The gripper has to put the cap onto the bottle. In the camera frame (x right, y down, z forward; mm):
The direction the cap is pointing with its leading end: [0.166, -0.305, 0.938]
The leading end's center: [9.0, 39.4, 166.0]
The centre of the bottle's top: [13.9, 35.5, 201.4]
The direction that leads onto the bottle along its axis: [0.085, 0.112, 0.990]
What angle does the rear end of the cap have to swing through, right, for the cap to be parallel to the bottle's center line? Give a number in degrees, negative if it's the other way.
5
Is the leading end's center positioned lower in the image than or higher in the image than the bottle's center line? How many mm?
Lower, 7.8 mm
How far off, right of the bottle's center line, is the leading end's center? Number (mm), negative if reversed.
-1.9
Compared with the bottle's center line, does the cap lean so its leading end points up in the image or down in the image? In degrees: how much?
Up, 24°
